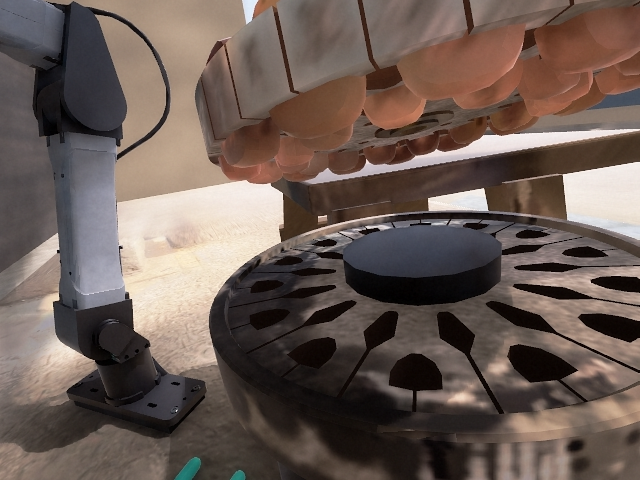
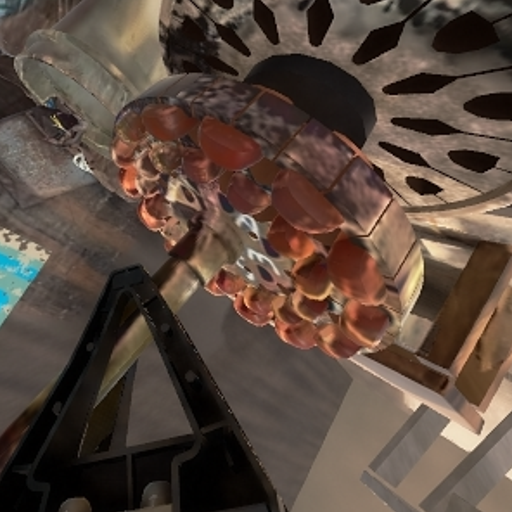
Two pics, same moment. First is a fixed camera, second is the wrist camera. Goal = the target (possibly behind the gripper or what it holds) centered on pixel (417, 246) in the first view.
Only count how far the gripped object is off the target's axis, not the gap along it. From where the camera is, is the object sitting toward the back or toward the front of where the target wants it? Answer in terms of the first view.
front

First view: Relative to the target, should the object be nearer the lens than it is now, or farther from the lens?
Farther

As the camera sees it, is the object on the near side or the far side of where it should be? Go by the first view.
the near side

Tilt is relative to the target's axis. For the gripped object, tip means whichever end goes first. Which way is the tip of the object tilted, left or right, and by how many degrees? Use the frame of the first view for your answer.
Right, 7 degrees

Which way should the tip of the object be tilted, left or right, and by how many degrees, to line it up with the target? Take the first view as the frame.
Left, 7 degrees

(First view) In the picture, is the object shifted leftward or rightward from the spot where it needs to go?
It's shifted rightward.

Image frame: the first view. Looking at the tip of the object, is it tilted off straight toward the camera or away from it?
Toward
